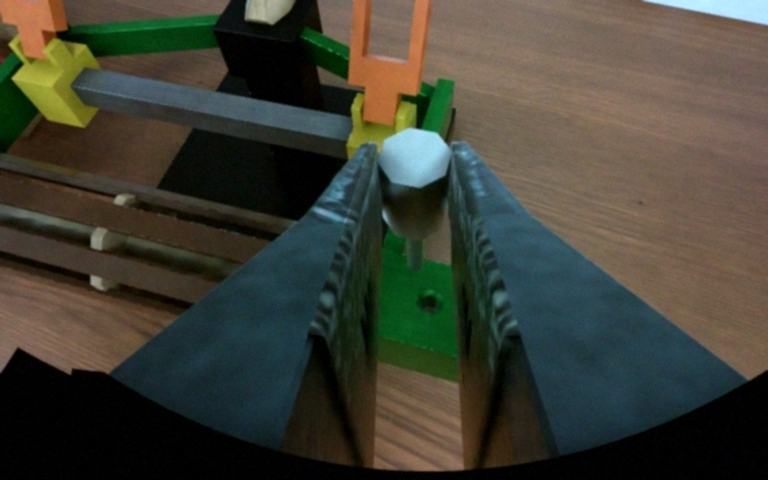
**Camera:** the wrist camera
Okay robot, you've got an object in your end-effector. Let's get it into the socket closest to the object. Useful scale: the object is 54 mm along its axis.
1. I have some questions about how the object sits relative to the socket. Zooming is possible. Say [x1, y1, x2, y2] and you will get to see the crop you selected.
[330, 200, 490, 360]
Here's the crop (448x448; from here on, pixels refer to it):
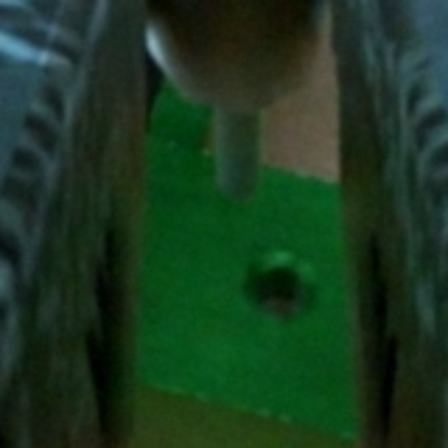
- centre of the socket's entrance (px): (280, 287)
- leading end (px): (239, 195)
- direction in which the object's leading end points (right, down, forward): [0.06, 0.47, 0.88]
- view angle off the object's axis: 24.5 deg
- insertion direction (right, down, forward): [0.04, 0.49, 0.87]
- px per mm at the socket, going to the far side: 8.7
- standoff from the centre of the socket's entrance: 0.9 cm
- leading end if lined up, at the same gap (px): (283, 253)
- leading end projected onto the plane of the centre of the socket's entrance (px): (238, 231)

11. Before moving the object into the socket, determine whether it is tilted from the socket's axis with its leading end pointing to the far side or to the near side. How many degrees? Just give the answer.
1.7 deg to the far side

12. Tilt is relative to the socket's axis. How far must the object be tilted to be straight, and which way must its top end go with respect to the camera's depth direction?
1.7 degrees, top end away from the camera

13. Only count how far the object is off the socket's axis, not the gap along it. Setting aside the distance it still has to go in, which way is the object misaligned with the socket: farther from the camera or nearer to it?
Farther

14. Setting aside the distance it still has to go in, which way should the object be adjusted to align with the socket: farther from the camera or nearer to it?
Nearer

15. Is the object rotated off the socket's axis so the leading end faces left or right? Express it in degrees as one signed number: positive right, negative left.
0.7

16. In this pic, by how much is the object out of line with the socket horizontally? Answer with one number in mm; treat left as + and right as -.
+5 mm
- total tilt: 1.8 deg
